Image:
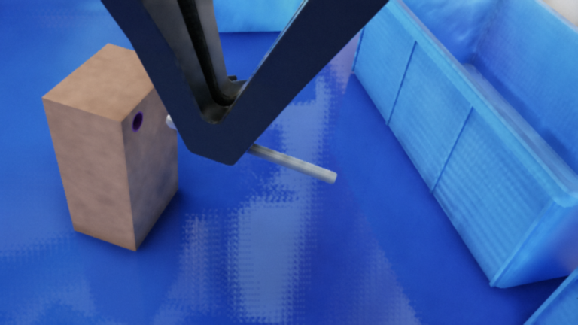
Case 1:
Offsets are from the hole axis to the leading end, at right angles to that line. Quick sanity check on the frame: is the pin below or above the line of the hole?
Above
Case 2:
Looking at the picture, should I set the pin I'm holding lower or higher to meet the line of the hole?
lower
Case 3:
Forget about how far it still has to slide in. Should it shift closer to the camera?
No
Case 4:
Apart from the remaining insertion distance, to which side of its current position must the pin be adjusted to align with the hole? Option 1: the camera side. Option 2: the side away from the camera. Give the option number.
2
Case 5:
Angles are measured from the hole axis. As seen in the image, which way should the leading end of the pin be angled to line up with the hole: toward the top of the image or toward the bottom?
bottom
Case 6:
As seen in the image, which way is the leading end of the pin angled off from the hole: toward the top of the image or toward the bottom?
top
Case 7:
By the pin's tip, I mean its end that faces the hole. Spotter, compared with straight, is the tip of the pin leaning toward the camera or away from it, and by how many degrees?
Toward the camera, 2°
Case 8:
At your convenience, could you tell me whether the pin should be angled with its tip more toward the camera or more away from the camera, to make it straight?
Away
